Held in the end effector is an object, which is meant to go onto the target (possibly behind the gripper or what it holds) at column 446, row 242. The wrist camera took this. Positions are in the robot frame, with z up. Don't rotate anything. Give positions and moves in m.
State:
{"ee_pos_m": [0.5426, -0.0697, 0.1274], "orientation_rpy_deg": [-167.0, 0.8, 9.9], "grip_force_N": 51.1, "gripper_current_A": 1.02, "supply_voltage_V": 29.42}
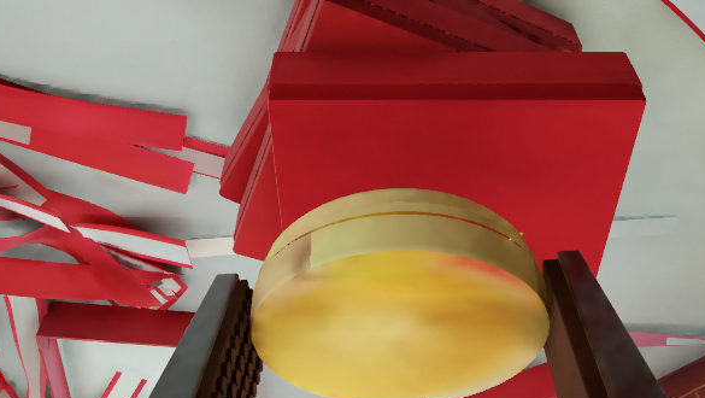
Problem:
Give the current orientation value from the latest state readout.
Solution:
[-167.0, 0.8, 9.9]
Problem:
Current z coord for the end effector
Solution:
0.1274 m
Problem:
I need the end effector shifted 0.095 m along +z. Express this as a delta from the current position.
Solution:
[0.0000, 0.0000, 0.0950]
